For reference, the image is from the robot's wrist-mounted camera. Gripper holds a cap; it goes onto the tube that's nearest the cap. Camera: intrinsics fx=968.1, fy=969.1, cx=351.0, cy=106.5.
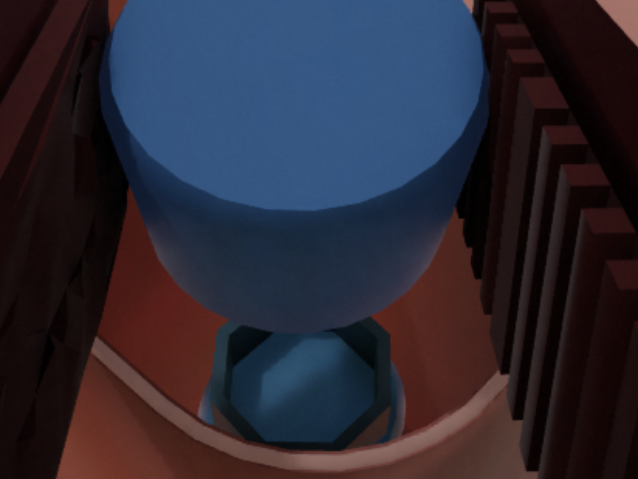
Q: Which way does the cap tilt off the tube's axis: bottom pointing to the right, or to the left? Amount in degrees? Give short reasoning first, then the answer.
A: Bottom at (297,202)
20 mm back along its center line: (298,57)
If it were straight, that would be at (294,43)
The difference has a component of 3.9 px to the right
At about 14.09 px/mm, that's 3.9 / 14.09 = 0.3 mm
Its top leans asin(0.3 / 20) = 1° that way, so its bottom points to the left
=> Left, 1°

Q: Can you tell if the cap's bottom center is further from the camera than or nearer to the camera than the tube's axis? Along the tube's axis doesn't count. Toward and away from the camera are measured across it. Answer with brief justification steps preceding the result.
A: Bottom at (297,202), tube at (302,366)
Gap along the axis ≈ 28.8 mm
Pushed straight on, it lands at (301,350)
Its miss has a component of 15.7 px further from the camera
Scale that way ≈ 8.52 px/mm
Offset = 15.7 / 8.52 = 1.8 mm
=> Further

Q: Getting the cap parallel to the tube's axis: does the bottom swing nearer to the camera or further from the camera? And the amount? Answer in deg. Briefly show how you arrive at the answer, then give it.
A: Bottom at (297,202)
20 mm back along its center line: (298,57)
If it were straight, that would be at (294,43)
The difference has a component of 14.0 px nearer to the camera
At about 10.27 px/mm, that's 14.0 / 10.27 = 1.4 mm
Its top leans asin(1.4 / 20) = 4° that way, so its bottom points further from the camera
=> Nearer, 4°
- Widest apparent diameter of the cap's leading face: 292 px
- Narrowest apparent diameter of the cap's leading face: 252 px
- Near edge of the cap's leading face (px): (300,340)
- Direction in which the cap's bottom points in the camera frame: [-0.05, 0.59, 0.81]
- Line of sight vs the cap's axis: 30°
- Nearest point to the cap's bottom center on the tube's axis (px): (299,219)
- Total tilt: 4°
